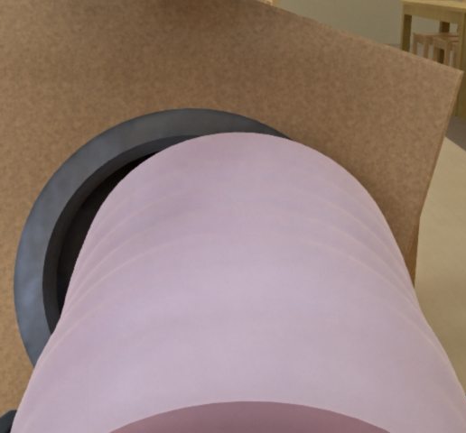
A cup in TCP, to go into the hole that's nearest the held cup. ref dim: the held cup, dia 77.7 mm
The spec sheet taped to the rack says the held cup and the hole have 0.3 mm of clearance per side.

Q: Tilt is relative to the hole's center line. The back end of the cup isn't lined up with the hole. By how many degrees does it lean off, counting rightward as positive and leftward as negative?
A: -3°
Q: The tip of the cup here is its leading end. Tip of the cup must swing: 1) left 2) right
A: 1
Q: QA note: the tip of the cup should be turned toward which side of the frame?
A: Left
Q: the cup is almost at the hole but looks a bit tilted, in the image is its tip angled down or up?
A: its tip is angled up.
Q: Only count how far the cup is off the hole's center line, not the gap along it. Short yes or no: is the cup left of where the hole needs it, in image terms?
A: No
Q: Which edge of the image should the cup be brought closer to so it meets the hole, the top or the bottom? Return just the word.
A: top
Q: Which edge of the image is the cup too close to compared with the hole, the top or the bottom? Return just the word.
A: bottom
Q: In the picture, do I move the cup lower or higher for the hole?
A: Move it higher in the picture.
